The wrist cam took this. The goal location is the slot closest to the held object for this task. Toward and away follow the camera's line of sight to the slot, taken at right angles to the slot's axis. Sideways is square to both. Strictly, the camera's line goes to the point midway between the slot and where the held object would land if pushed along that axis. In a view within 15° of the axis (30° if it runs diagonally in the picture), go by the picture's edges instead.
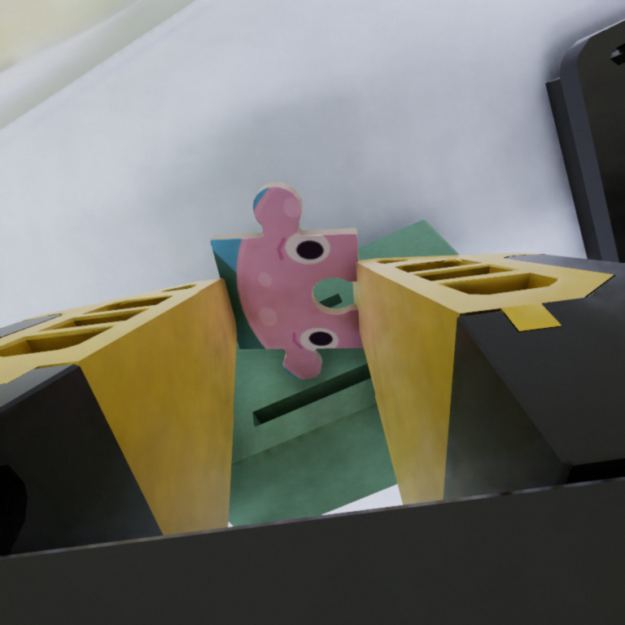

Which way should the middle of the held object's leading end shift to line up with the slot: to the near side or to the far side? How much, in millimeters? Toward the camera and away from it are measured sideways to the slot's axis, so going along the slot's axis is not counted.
near side, 4 mm
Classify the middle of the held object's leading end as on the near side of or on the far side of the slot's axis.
far side
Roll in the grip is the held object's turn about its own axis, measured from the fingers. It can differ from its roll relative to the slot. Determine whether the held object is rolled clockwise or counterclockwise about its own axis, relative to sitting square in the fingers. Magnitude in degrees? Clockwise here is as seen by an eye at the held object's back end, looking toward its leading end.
clockwise, 10.3 deg
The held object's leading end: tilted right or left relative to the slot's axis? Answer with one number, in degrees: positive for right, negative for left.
-14.4
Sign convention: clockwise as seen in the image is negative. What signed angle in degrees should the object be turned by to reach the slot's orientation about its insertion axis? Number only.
17.3
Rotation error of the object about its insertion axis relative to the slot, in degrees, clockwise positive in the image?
+17.3
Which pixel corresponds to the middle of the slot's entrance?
(312, 394)
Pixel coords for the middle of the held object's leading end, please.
(304, 376)
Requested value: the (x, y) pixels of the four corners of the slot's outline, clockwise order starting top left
(252, 412), (369, 362), (376, 375), (254, 427)
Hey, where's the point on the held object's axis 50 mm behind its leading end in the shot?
(274, 188)
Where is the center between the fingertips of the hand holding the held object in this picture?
(292, 295)
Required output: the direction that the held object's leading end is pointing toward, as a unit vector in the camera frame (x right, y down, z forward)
[0.10, 0.79, 0.60]
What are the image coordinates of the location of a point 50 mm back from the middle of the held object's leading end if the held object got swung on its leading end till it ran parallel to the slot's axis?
(208, 206)
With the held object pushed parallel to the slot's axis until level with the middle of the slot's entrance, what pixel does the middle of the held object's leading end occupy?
(308, 382)
